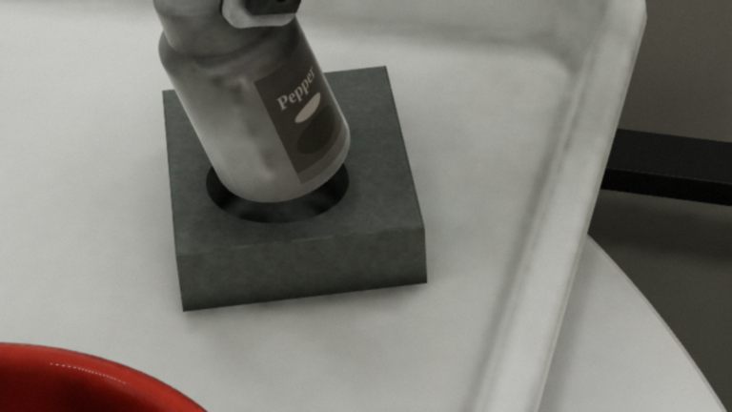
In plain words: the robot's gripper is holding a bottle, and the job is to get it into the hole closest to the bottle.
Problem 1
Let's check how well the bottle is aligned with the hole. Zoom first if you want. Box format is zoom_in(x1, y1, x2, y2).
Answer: zoom_in(90, 0, 480, 390)
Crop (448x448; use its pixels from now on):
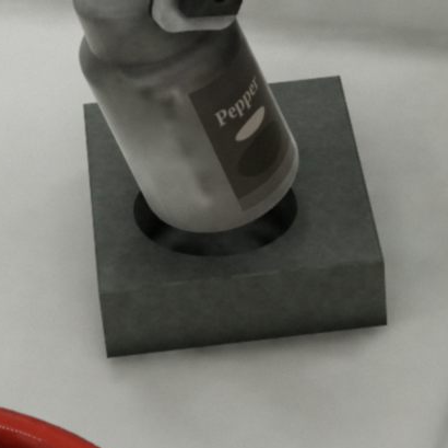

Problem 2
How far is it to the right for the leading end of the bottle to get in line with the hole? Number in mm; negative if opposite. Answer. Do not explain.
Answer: -2.8

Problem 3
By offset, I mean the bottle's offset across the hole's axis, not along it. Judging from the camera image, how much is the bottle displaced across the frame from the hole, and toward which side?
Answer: 2.8 mm toward the right

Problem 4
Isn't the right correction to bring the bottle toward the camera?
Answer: Yes

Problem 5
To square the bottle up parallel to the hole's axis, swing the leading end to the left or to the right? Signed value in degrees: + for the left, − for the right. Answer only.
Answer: 14

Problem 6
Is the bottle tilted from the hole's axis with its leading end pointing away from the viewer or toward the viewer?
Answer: away

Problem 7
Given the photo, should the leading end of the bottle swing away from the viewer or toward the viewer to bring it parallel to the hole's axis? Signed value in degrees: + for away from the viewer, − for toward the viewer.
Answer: -7

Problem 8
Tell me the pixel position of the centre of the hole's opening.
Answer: (215, 206)

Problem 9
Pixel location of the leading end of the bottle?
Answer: (223, 177)

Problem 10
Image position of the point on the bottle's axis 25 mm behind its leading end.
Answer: (193, 110)

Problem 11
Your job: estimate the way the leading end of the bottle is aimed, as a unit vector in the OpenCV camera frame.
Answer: [0.29, 0.68, 0.68]

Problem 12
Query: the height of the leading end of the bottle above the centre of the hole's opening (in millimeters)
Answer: 7.9

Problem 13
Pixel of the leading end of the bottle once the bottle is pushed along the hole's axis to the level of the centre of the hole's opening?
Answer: (226, 202)

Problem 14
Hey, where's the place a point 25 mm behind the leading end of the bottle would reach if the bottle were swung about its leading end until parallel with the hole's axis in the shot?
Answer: (216, 98)
